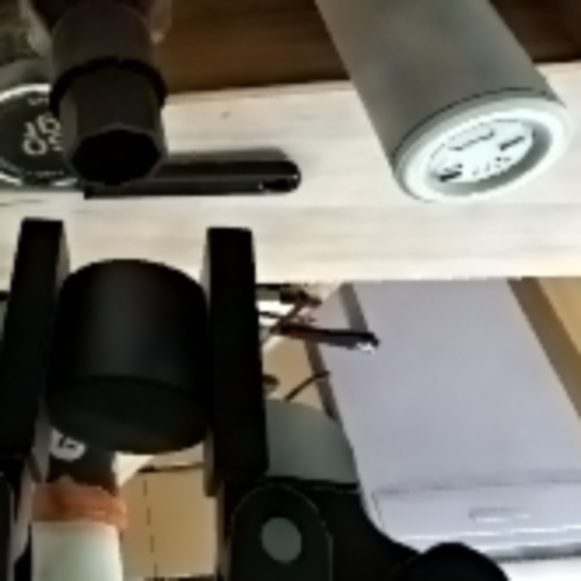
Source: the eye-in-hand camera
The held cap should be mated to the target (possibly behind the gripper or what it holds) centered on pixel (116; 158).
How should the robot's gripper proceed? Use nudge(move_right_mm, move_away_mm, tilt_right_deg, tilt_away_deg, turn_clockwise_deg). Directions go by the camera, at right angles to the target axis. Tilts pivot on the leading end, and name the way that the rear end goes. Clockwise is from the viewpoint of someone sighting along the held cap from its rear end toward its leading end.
nudge(0.1, 0.4, 9, 5, 0)
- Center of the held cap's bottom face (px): (133, 303)
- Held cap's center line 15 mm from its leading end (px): (128, 387)
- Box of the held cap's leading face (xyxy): [58, 258, 209, 342]
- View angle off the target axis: 52°
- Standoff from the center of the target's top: 32 mm
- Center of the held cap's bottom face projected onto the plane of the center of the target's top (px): (115, 157)
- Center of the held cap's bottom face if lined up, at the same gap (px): (134, 304)
